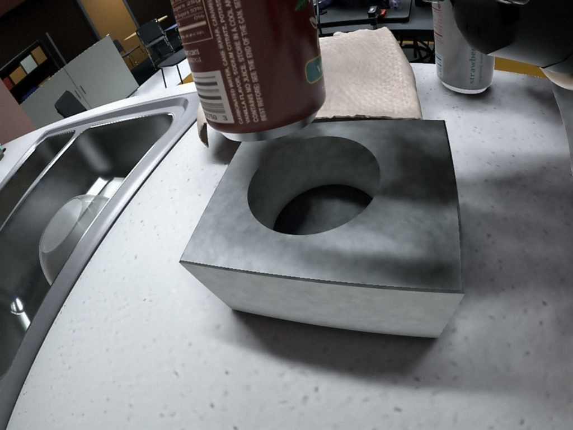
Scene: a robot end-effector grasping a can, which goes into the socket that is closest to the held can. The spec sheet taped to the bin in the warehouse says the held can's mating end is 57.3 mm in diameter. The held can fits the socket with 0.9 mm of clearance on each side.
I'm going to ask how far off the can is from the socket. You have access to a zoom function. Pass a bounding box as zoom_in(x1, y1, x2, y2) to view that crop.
zoom_in(120, 0, 460, 340)
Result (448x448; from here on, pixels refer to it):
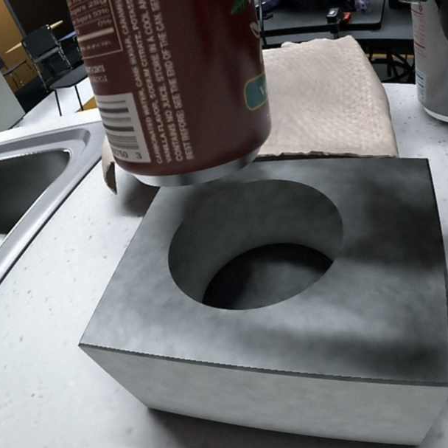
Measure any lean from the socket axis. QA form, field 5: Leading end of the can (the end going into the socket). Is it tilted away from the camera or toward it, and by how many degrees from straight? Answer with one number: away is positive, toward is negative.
-7°
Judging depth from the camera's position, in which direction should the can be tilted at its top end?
Toward the camera's position
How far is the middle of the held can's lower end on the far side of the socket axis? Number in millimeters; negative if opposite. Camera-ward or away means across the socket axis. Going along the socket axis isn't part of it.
32.6
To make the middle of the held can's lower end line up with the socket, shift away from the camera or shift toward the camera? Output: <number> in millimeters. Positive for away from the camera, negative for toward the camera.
-32.6
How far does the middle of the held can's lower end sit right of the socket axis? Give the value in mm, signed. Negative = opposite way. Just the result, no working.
-8.8
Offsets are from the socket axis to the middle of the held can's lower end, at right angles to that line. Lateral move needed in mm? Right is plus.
8.8 mm
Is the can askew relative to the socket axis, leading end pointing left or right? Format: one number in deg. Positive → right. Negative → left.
-8
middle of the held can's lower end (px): (196, 157)
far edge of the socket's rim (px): (232, 186)
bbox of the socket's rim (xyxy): [168, 179, 343, 309]
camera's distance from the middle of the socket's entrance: 12.8 cm
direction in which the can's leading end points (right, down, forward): [0.17, 0.74, 0.65]
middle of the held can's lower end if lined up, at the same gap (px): (240, 198)
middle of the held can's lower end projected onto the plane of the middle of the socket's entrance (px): (209, 190)
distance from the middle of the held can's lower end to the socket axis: 33.8 mm
